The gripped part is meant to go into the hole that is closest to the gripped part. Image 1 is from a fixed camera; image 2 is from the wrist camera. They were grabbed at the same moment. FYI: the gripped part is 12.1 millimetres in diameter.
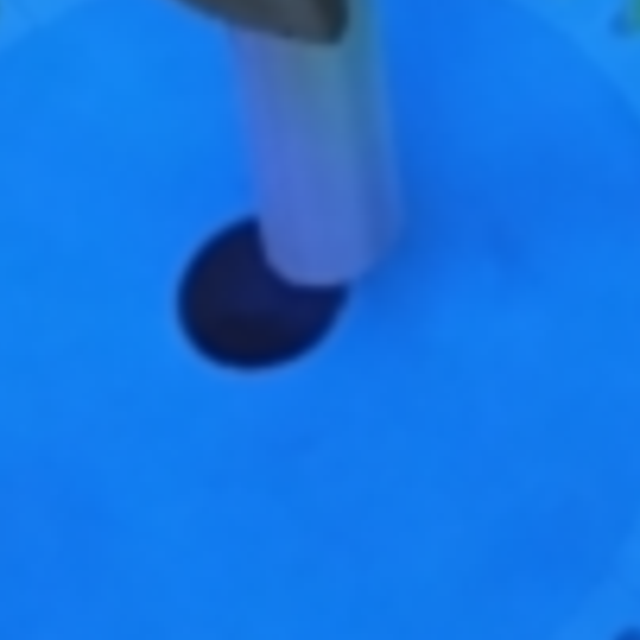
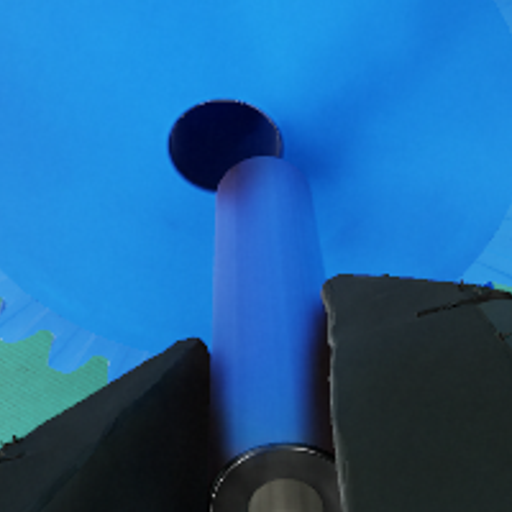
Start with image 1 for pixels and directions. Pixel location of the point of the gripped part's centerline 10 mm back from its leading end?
[321, 145]

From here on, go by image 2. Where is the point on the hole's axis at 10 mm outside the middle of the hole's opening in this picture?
[221, 195]

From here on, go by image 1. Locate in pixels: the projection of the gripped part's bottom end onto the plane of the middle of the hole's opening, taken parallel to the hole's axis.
[335, 270]

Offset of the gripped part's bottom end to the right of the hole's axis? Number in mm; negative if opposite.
+6.1

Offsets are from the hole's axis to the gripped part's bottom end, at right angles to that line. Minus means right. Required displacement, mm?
6.1 mm

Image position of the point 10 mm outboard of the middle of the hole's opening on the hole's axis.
[261, 219]

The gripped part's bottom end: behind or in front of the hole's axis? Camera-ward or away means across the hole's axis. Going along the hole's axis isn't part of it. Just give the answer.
Behind

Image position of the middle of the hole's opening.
[264, 287]

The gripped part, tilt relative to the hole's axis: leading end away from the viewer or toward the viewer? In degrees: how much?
Toward, 9.7°

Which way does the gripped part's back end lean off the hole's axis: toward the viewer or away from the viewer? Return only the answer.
Away

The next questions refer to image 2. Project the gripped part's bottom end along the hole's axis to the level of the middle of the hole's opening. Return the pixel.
[264, 171]

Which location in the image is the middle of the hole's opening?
[225, 148]

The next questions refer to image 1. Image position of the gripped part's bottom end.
[334, 230]

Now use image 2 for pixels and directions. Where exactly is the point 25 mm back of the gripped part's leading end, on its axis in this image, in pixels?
[271, 308]

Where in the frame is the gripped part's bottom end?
[263, 199]

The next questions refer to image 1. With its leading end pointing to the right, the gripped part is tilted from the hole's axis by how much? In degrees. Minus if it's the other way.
+5.6

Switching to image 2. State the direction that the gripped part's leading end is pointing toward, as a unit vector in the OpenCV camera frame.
[0.01, -0.32, 0.95]

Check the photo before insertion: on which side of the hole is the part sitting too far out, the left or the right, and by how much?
The right, 5.2 mm

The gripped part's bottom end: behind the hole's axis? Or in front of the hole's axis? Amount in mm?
Behind, 3.4 mm

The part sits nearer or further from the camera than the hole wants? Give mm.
Further, 3.4 mm.
